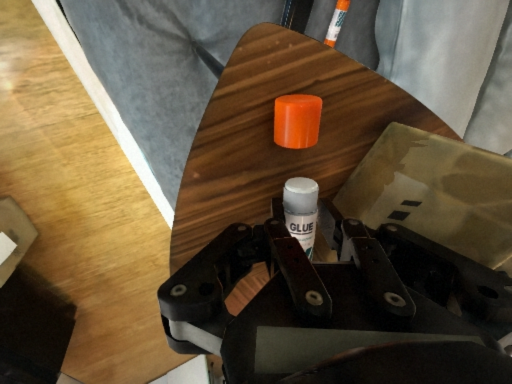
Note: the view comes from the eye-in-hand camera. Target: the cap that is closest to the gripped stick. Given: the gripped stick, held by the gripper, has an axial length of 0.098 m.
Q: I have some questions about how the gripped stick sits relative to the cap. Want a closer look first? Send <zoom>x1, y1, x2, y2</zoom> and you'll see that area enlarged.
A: <zoom>250, 120, 400, 270</zoom>
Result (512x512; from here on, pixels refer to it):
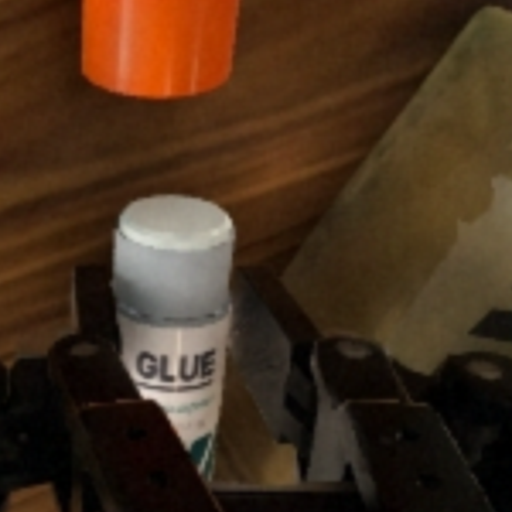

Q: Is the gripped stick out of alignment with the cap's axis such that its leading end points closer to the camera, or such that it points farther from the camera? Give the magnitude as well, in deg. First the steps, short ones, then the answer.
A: Leading end at (175, 212)
30 mm back along its center line: (166, 336)
If it were straight, that would be at (164, 325)
The difference has a component of 12.2 px closer to the camera
At about 2.81 px/mm, that's 12.2 / 2.81 = 4.3 mm
Its back end leans asin(4.3 / 30) = 8° that way, so its leading end points farther from the camera
So: farther, 8°

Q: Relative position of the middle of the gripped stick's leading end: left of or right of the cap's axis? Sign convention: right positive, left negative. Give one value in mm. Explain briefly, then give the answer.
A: Leading end at (175, 212), cap at (155, 69)
Gap along the axis ≈ 30.5 mm
Pushed straight in, it lands at (188, 71)
Its miss has a component of 33.6 px right
Scale that way ≈ 5.47 px/mm
Offset = 33.6 / 5.47 = 6.1 mm
So: 6.1

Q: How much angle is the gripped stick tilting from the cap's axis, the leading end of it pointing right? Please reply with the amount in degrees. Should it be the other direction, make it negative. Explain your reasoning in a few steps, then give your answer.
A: Leading end at (175, 212)
30 mm back along its center line: (166, 336)
If it were straight, that would be at (164, 325)
The difference has a component of 2.2 px right
At about 4.51 px/mm, that's 2.2 / 4.51 = 0.5 mm
Its back end leans asin(0.5 / 30) = 1° that way, so its leading end points left
So: -1
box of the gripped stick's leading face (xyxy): [121, 193, 231, 235]
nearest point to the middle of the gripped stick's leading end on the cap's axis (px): (145, 210)
